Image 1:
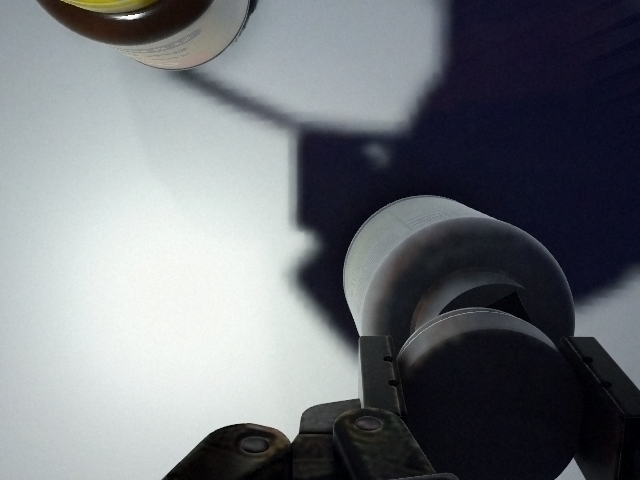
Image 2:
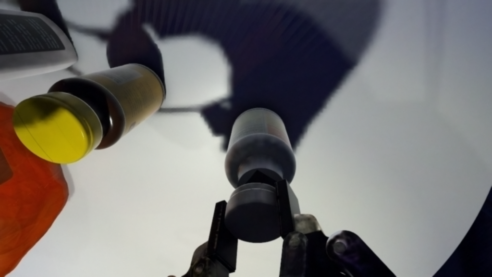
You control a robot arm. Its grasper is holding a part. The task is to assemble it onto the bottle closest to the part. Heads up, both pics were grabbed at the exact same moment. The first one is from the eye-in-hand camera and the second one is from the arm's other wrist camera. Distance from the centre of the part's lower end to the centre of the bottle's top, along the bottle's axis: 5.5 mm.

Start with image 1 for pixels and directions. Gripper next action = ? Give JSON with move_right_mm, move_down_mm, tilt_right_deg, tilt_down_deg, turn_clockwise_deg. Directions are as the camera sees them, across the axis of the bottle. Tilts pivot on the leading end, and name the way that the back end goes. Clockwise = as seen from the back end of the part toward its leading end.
{"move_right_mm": 6.3, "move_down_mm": -5.7, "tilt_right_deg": 3, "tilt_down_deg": -6, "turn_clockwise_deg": 0}
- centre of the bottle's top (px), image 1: (494, 352)
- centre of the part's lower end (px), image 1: (472, 384)
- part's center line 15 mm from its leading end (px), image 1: (486, 417)
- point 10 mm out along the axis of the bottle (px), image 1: (507, 365)
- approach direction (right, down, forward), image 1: [-0.04, -0.15, 0.99]
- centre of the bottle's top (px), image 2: (260, 187)
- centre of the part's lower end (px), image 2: (256, 202)
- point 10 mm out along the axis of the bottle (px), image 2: (261, 197)
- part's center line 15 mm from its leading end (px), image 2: (256, 221)
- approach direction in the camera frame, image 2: [0.04, -0.43, 0.90]
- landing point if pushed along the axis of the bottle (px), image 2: (256, 197)
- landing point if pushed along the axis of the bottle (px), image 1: (466, 376)
